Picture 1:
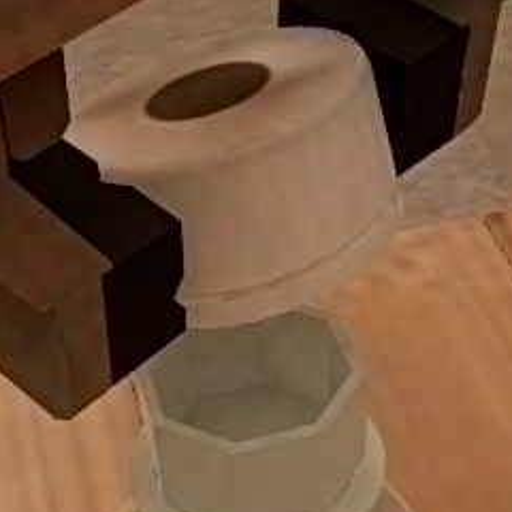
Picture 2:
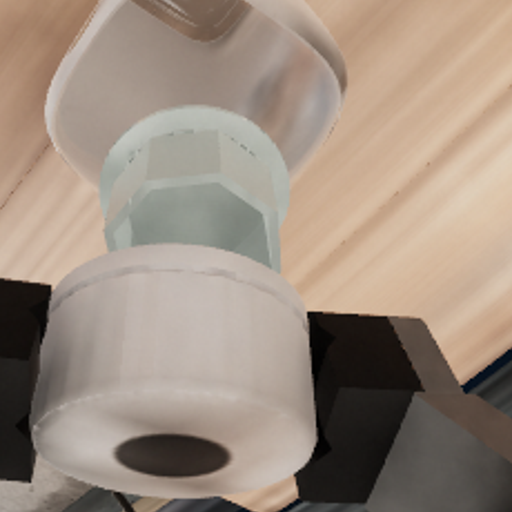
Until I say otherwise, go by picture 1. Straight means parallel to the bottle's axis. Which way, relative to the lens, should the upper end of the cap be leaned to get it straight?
Toward the lens

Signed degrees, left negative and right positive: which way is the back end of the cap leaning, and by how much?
-12°

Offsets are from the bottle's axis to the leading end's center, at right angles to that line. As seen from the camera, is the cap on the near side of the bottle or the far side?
far

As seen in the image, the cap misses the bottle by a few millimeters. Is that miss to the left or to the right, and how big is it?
To the right, 1.8 mm
